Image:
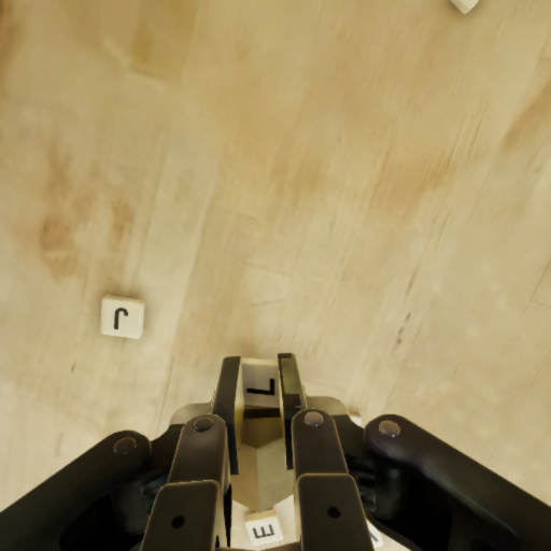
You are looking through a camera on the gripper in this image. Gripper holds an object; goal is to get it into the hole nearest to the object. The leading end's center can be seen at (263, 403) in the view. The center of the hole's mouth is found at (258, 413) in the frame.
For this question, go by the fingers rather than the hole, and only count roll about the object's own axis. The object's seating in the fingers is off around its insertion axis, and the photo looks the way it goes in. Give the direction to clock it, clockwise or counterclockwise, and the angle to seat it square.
counterclockwise, 14°
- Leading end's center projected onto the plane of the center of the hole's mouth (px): (263, 407)
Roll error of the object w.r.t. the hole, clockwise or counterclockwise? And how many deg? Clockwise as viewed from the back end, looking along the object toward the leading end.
13 degrees clockwise
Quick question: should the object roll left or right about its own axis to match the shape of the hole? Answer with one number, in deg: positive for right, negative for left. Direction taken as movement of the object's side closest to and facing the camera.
+13
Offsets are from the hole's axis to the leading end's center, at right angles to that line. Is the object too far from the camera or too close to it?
Too far from the camera, by 3.7 mm.
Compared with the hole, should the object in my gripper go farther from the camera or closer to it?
It should go closer to the camera.
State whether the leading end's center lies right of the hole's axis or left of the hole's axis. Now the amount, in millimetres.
2.4 mm right
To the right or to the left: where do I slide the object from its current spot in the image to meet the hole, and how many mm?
To the left, 2.4 mm
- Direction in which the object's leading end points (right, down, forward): [0.04, 0.97, 0.25]
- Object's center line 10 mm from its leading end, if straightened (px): (262, 382)
